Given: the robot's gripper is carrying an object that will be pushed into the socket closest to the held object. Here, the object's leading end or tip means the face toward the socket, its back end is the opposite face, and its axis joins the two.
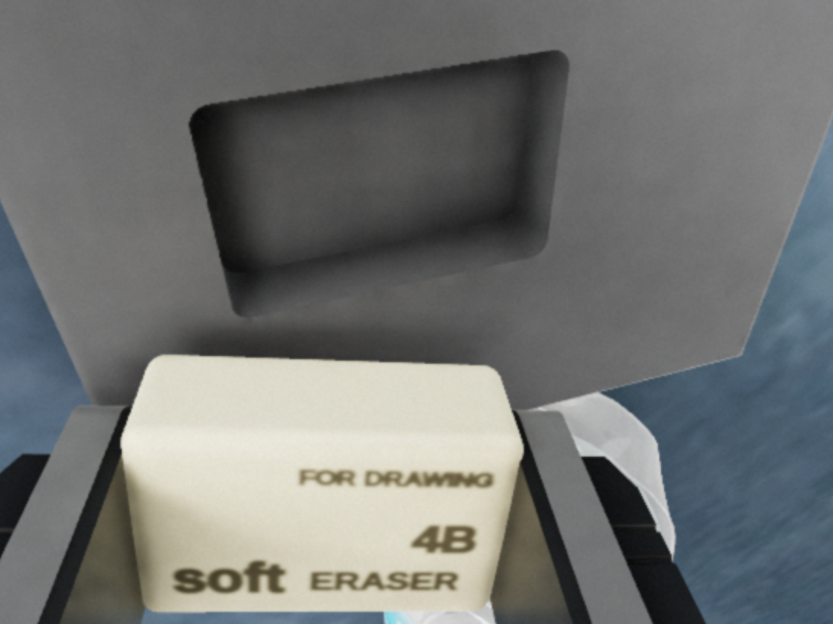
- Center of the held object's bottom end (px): (324, 441)
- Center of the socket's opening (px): (392, 192)
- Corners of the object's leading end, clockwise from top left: (149, 347), (499, 359), (468, 519), (165, 516)
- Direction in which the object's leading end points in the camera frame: [-0.08, -0.53, 0.84]
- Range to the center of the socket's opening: 8.9 cm
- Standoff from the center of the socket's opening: 12 mm
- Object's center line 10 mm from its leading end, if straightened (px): (344, 506)
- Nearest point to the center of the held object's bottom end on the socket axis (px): (427, 252)
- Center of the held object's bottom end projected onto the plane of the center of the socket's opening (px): (303, 374)
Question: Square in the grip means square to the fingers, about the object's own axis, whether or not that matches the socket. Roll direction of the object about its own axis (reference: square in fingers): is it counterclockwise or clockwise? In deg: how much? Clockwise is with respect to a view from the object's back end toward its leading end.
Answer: 1° clockwise
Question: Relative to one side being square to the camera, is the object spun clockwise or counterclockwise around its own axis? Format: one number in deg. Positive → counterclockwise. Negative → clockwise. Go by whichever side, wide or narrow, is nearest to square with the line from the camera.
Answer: -2
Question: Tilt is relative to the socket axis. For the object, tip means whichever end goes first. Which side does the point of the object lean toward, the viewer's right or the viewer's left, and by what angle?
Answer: The viewer's right, 9°
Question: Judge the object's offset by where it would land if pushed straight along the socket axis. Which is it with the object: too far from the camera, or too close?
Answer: Too far from the camera, 22 mm.
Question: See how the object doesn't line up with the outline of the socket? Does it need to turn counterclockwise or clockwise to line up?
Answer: counterclockwise
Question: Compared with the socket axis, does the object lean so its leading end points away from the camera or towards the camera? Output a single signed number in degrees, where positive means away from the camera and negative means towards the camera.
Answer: 13
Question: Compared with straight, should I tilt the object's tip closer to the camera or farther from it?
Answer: Closer to the camera.
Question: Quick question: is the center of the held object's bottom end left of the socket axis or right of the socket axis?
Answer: Left
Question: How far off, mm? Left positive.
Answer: 19 mm
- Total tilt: 16°
